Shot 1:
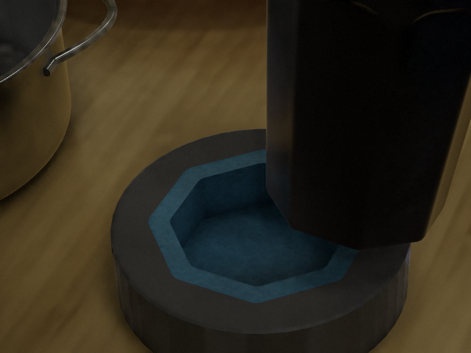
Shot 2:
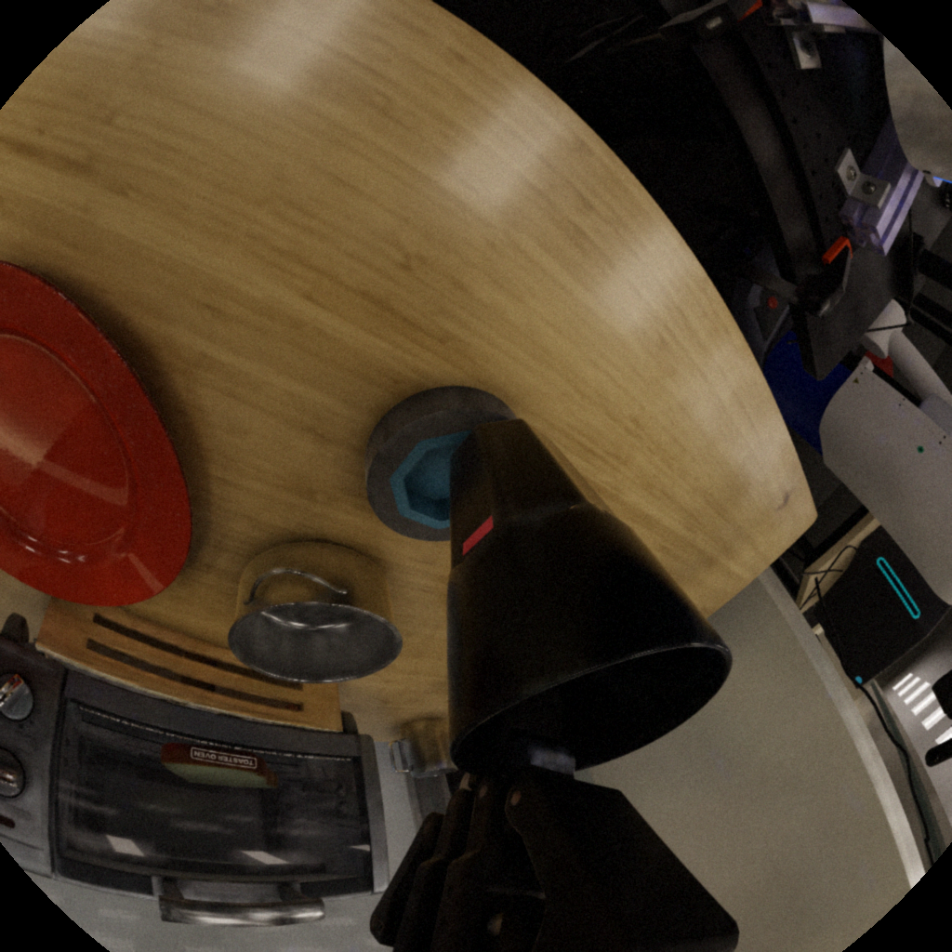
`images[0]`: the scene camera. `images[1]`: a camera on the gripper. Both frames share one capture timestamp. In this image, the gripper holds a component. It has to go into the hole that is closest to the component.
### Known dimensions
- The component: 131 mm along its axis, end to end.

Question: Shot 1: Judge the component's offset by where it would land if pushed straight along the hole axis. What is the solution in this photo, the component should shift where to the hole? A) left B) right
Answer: A
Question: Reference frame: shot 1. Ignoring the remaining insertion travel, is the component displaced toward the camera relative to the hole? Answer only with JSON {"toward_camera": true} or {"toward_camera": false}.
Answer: {"toward_camera": true}
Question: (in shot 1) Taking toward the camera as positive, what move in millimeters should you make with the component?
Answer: -12 mm
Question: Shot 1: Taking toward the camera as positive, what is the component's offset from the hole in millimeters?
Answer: 12 mm
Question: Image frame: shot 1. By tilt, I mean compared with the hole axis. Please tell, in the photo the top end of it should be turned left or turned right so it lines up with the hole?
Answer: left
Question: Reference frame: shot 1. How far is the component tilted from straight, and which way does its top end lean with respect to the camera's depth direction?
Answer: 8 degrees, top end away from the camera
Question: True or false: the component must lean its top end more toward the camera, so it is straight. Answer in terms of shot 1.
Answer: True
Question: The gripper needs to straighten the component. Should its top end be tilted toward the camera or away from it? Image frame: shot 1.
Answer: toward
